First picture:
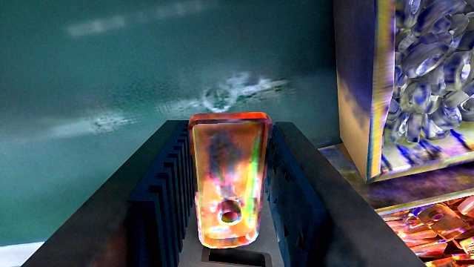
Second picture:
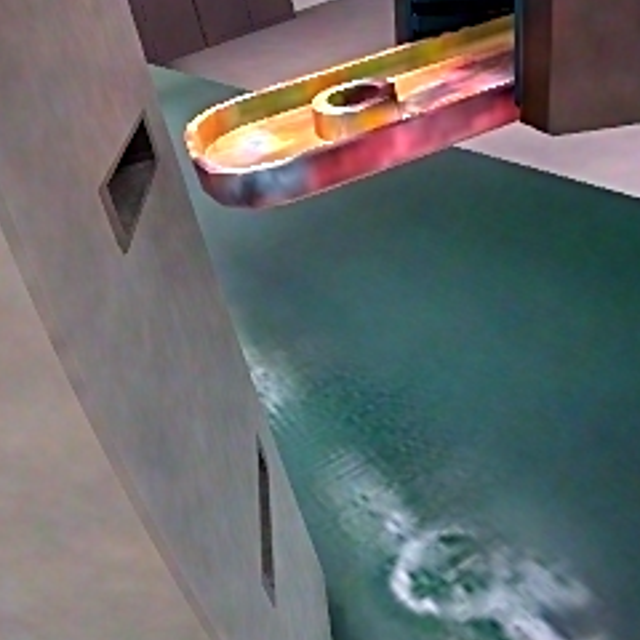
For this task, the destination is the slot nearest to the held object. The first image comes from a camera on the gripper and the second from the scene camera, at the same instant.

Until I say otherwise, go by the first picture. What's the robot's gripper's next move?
Swing the held object's rear end 9.4° right and 3.1° away from the camera, pivoting on its leading end. Twist it 6.5° clockwise, as seen from its rear end. Move the held object 6 mm right and 1 mm toward the camera. Then push it straight in.
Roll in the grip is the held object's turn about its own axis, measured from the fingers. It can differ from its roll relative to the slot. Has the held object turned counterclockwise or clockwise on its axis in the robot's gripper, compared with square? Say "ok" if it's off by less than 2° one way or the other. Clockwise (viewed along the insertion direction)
Counterclockwise
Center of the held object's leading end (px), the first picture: (228, 242)
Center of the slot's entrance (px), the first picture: (237, 257)
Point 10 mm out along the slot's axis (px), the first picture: (242, 244)
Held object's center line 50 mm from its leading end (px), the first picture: (230, 149)
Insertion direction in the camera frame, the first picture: [-0.20, 0.82, 0.53]
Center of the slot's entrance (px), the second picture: (135, 170)
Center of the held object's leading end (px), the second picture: (194, 167)
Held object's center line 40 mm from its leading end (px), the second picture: (501, 65)
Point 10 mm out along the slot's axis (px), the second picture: (224, 146)
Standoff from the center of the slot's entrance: 5 mm
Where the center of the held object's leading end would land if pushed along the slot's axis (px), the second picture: (149, 179)
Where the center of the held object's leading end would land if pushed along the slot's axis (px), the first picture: (226, 249)
